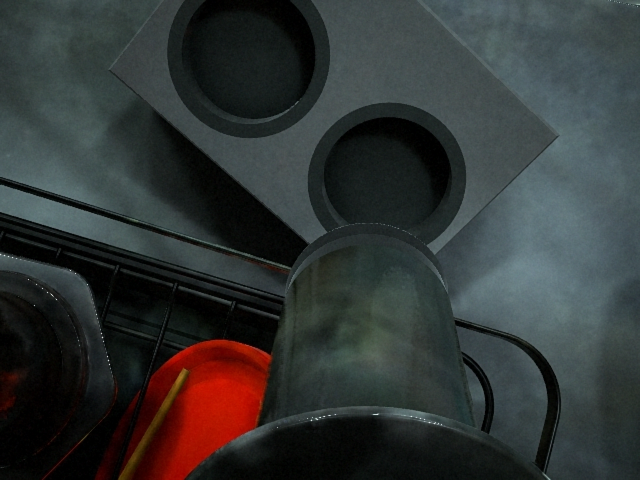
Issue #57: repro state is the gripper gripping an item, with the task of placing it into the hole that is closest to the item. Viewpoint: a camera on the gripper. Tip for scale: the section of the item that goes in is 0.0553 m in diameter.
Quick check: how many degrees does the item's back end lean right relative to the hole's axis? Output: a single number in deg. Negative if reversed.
0.8
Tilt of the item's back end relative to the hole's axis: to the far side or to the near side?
Far side
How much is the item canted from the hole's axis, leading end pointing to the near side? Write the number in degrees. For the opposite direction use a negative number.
4.3
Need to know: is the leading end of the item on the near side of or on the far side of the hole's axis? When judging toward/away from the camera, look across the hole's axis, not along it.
Far side
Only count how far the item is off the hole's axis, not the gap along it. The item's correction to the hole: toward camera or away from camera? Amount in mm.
Toward camera, 21 mm.
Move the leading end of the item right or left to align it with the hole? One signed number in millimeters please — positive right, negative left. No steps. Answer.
8
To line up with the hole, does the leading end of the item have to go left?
No
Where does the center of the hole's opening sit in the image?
(386, 182)
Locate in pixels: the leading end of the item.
(365, 297)
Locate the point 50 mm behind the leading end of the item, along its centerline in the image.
(366, 380)
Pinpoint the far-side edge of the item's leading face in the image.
(366, 367)
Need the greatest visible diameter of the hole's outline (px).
131 px
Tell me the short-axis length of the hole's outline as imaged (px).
125 px
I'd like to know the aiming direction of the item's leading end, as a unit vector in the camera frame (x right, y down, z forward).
[0.06, -0.38, 0.92]
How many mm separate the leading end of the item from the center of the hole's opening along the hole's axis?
Can't tell exactly from nearly end-on: probably 49 to 82 mm. A look from the side would help.
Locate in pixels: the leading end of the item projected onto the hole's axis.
(389, 238)
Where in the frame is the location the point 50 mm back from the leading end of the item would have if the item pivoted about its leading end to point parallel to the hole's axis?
(363, 368)
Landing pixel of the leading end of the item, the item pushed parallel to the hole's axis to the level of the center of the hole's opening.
(368, 229)
